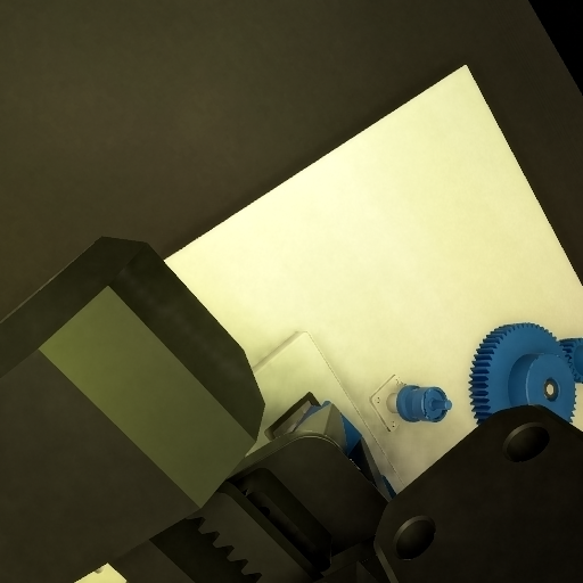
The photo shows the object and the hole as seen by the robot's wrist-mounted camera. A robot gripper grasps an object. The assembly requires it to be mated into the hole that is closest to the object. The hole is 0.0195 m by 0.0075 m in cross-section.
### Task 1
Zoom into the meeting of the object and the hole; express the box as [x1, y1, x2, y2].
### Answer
[200, 390, 330, 520]
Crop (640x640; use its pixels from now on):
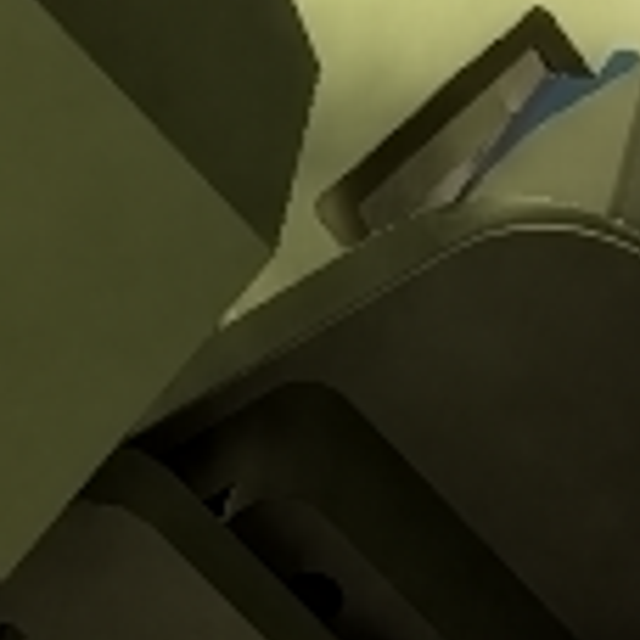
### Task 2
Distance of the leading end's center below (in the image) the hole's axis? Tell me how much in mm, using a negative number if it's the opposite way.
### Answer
2.8
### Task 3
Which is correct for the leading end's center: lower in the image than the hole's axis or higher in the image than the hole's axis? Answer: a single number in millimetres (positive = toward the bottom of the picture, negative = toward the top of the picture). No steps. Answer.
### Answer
2.8
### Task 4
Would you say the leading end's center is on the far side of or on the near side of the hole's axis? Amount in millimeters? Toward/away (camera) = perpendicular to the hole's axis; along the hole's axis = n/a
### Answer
5.0 mm to the near side
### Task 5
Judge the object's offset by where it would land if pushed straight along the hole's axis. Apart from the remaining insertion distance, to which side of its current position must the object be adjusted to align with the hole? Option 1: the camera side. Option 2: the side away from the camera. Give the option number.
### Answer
2
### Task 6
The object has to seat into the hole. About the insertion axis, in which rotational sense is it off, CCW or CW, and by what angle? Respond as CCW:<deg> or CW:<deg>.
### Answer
CCW:12
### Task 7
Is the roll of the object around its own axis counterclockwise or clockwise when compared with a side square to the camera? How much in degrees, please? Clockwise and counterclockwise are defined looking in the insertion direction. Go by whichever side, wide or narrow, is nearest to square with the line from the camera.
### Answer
33° clockwise
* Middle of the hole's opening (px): [473, 163]
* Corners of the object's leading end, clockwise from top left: [545, 73], [604, 134], [455, 344], [393, 282]
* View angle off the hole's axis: 30°
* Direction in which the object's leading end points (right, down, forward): [-0.50, 0.12, 0.86]
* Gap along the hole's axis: 13.0 mm
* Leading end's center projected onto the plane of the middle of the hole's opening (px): [410, 195]
